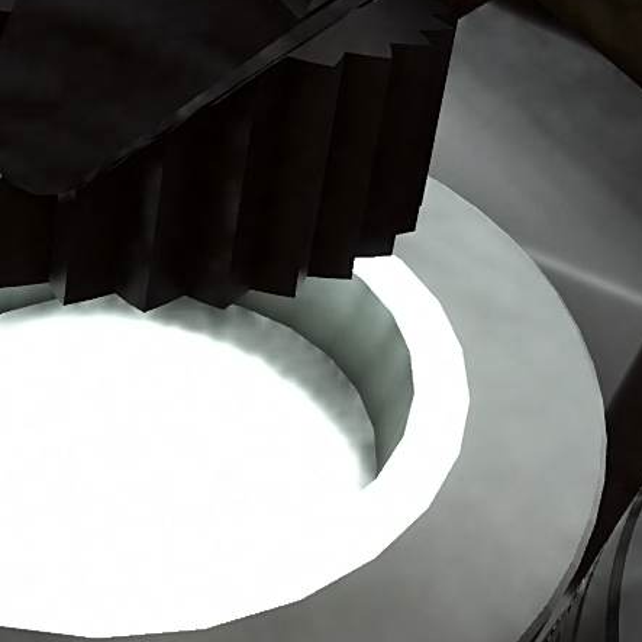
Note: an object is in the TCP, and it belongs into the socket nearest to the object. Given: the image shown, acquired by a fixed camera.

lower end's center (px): (185, 189)
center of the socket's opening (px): (174, 364)
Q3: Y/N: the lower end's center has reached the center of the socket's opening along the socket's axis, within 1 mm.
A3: no
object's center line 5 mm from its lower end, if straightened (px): (200, 147)
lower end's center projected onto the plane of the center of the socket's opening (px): (136, 328)
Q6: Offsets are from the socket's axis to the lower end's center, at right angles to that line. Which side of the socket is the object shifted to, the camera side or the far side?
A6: The far side, 3.7 mm.
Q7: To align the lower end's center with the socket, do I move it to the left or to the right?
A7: right
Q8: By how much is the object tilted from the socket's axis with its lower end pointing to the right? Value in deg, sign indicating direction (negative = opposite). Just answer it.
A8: 9
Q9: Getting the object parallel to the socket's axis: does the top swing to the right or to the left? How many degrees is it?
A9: right, 9°
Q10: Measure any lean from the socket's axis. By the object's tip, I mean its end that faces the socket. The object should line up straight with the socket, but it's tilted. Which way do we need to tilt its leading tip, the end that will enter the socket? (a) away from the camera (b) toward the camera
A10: a
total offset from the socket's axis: 5.5 mm
